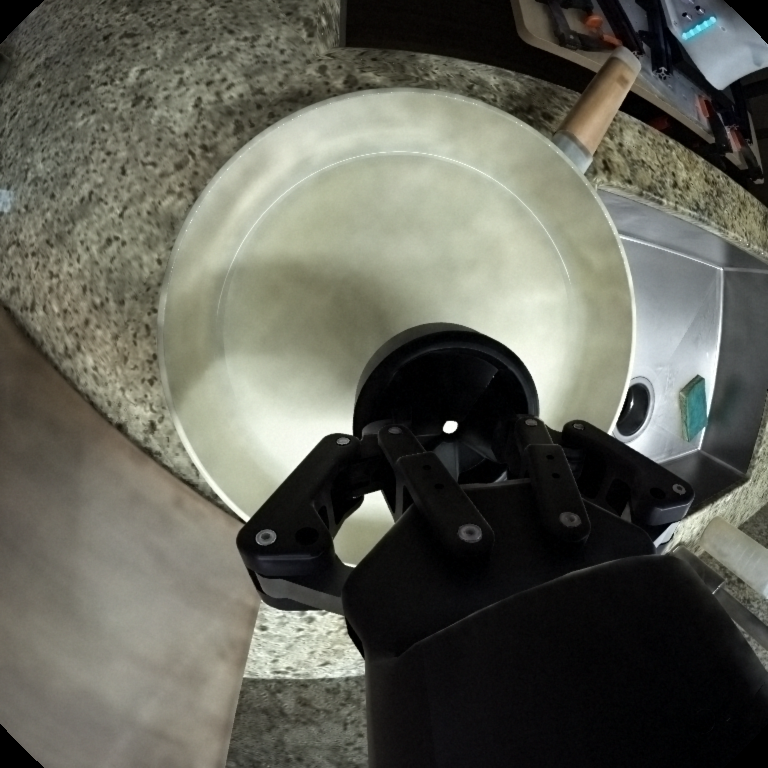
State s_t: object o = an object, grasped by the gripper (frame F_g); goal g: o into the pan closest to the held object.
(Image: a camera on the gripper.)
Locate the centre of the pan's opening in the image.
[439, 351]
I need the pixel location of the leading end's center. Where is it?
[438, 406]
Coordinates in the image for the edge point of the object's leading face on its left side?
[354, 407]
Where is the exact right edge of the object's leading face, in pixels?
[515, 404]
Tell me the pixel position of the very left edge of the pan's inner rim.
[164, 361]
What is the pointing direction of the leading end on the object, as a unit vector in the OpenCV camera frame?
[-0.05, -0.28, 0.96]
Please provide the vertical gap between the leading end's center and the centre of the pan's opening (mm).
4.8
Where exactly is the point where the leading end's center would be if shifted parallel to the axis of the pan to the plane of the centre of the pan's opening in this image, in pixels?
[435, 403]
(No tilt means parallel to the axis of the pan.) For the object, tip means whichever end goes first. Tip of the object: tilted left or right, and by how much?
Right by 6°
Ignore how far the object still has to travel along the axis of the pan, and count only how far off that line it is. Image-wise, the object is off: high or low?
Low
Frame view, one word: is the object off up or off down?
down
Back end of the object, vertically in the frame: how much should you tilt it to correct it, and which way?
2°, up
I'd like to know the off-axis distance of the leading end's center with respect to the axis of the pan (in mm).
27.2
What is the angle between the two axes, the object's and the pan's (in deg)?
7
